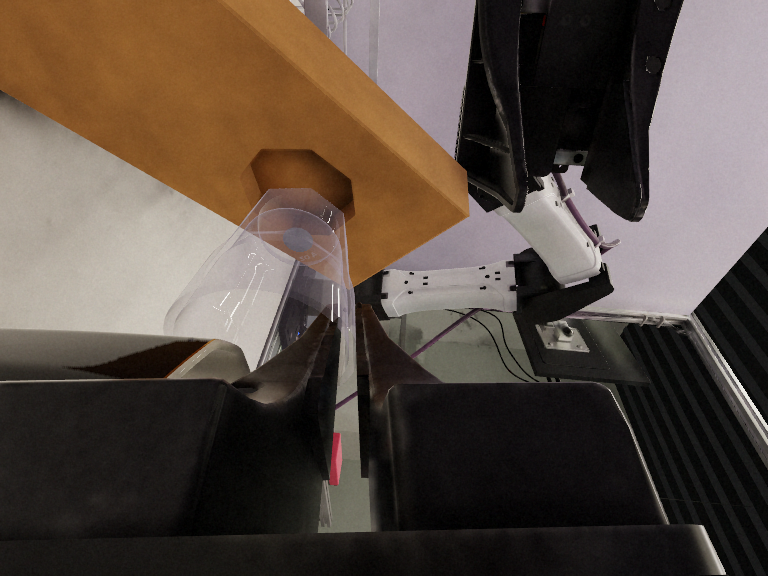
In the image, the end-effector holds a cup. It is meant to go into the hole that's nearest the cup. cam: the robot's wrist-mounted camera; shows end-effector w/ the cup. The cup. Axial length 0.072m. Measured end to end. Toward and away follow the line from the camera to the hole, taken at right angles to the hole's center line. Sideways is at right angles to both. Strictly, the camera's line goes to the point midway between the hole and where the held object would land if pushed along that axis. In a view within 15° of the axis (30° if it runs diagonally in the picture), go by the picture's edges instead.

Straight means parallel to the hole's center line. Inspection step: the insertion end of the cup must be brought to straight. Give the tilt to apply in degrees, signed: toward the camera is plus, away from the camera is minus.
12.2°
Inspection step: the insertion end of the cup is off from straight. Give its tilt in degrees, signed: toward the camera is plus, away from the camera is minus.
-12.2°
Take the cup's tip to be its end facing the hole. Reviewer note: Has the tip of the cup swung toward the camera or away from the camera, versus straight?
The tip has swung 12.2° away from the camera.
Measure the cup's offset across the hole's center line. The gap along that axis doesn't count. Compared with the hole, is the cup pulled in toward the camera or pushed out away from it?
Pushed out
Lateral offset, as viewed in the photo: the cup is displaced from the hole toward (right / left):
Right
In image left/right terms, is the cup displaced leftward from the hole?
No
